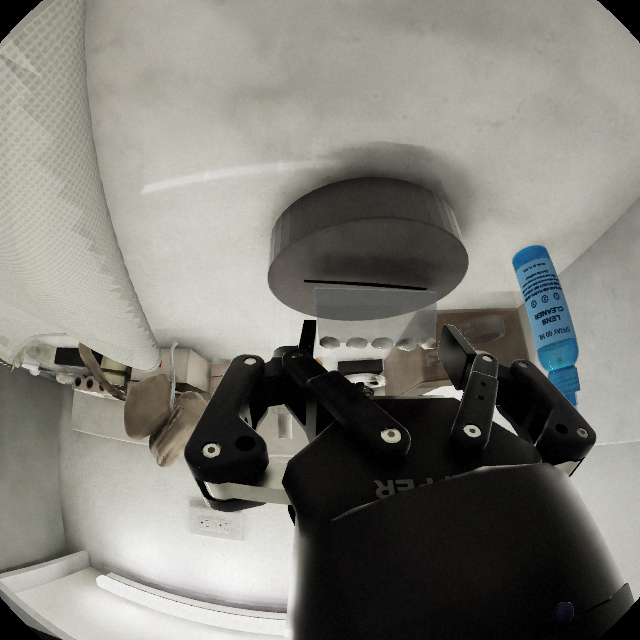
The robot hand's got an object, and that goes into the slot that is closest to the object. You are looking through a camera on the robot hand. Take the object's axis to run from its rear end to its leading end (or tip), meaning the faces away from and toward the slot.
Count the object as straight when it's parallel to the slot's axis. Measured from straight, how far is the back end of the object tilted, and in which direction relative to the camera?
8°, away from the camera
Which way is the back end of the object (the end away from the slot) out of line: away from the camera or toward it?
Away from the camera
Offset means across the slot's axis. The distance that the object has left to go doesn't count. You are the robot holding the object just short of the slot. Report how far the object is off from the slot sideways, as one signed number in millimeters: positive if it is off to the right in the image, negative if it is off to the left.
+5.4 mm
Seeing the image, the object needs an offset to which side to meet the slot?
The left
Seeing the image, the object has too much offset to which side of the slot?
The right
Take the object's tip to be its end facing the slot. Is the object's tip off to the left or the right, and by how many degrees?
The right, 2°
